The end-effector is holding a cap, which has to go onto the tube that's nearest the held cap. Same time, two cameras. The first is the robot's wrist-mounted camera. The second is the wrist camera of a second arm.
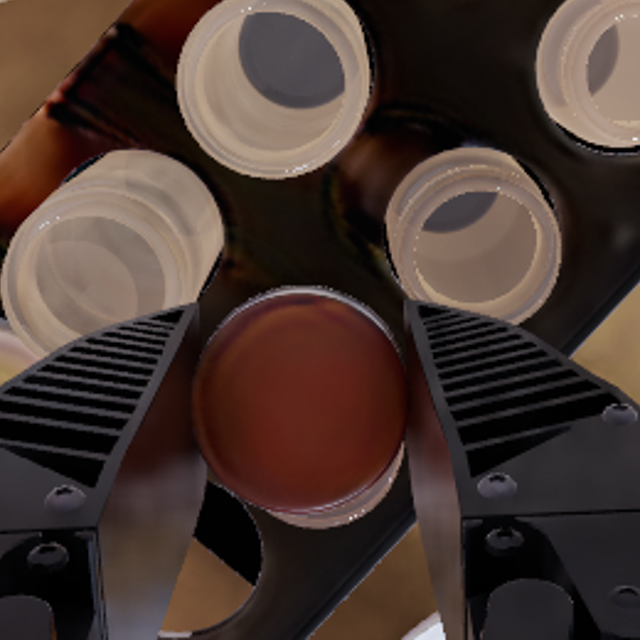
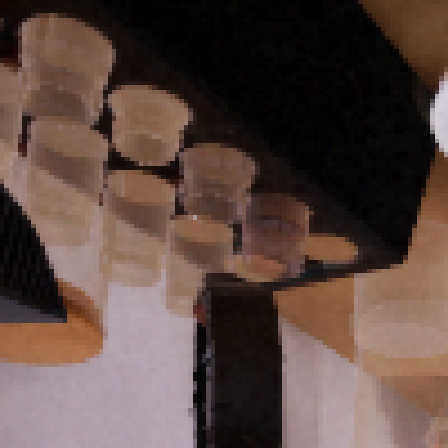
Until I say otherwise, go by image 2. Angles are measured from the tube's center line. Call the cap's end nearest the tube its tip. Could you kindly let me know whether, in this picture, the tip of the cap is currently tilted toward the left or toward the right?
The tip is tilted toward the right.
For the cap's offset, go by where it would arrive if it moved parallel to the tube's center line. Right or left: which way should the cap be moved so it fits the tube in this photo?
right
